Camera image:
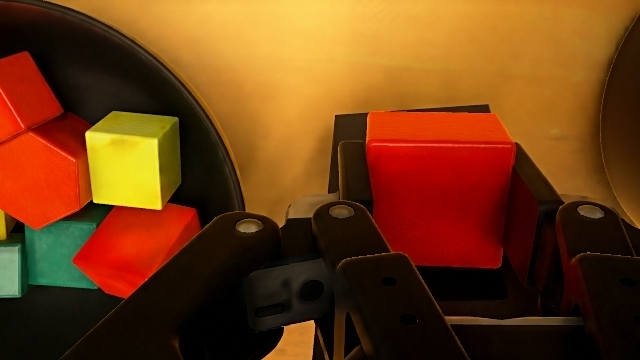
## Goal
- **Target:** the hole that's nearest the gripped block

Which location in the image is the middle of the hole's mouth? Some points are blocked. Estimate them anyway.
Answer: (426, 260)
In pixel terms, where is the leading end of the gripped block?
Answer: (428, 244)
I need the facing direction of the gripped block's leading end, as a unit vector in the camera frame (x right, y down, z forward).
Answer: [0.01, 0.92, 0.40]
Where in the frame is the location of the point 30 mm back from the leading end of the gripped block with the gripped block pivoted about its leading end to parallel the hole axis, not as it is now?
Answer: (426, 160)
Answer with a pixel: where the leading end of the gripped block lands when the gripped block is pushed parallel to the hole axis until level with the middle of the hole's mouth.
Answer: (428, 260)
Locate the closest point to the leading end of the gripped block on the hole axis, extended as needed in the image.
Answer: (426, 243)
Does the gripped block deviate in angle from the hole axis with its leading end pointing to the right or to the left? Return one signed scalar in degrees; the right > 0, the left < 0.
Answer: -4.6
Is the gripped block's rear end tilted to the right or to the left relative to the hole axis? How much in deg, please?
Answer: Right, 4.6 degrees
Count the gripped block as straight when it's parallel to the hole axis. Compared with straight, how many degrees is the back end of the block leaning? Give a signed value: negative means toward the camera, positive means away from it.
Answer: +15.9°
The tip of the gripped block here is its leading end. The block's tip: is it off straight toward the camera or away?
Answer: Toward, by 15.9°.
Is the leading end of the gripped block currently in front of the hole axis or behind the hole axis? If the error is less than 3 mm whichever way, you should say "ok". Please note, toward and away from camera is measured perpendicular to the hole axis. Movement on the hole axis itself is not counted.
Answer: ok
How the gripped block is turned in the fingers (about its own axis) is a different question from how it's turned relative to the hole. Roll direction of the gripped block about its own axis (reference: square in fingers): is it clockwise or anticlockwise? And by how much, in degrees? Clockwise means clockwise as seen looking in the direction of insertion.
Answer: Clockwise, 4.2 degrees
